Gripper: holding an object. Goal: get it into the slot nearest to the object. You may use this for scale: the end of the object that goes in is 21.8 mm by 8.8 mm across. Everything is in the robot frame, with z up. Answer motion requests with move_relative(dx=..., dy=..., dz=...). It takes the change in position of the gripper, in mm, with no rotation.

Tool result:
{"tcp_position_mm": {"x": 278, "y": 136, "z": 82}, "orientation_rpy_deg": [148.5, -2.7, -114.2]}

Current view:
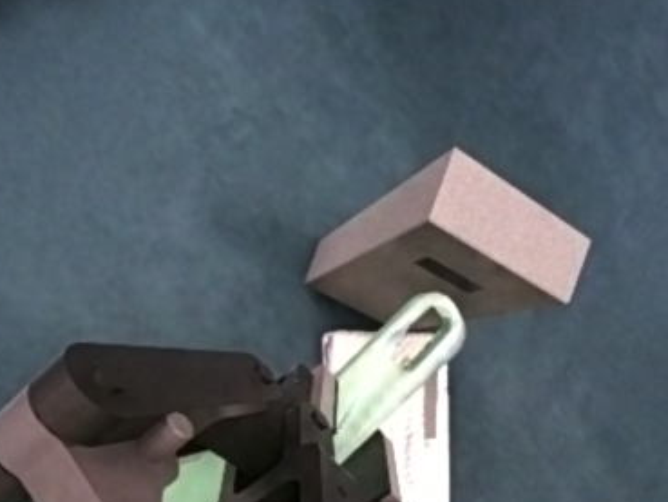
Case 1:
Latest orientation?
[148.5, -2.7, -114.2]
